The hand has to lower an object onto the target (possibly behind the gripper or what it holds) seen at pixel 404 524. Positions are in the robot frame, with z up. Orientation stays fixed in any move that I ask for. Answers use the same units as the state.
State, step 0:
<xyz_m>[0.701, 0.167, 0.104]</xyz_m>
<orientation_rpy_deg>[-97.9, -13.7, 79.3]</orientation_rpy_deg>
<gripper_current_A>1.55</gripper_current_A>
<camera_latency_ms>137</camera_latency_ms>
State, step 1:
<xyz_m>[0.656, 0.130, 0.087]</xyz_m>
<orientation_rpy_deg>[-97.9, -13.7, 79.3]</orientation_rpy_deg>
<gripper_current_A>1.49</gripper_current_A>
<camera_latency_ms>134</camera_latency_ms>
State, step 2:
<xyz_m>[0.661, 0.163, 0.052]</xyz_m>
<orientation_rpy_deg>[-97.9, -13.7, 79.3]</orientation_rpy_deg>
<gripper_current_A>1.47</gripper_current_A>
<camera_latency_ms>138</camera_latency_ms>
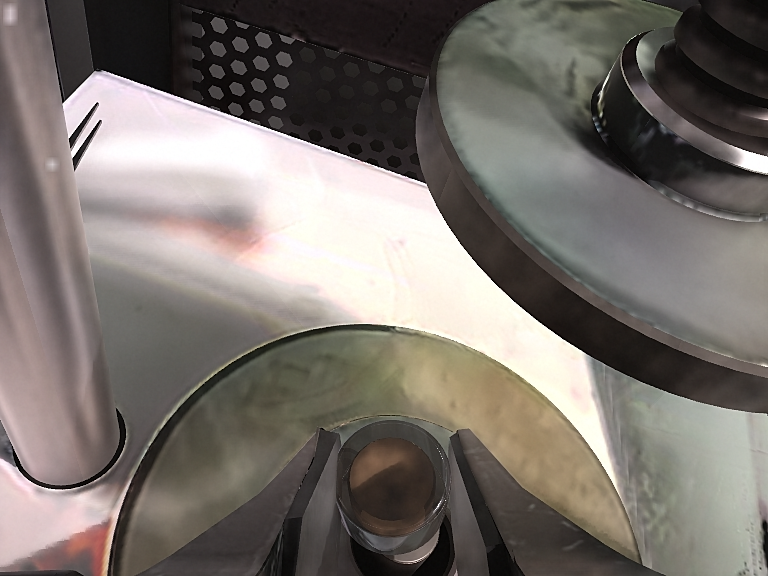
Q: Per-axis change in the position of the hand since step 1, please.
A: [0.005, 0.033, -0.035]
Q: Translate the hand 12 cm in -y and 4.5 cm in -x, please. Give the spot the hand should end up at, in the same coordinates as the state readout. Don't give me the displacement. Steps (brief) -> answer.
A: Now at [0.661, 0.163, 0.052]
Move by [-0.045, -0.120, 0.000]
x: 0.661 - 0.045 = 0.616
y: 0.163 - 0.120 = 0.043
z: 0.052 + 0.000 = 0.052
So: [0.616, 0.043, 0.052]
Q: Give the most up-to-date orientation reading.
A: [-97.9, -13.7, 79.3]
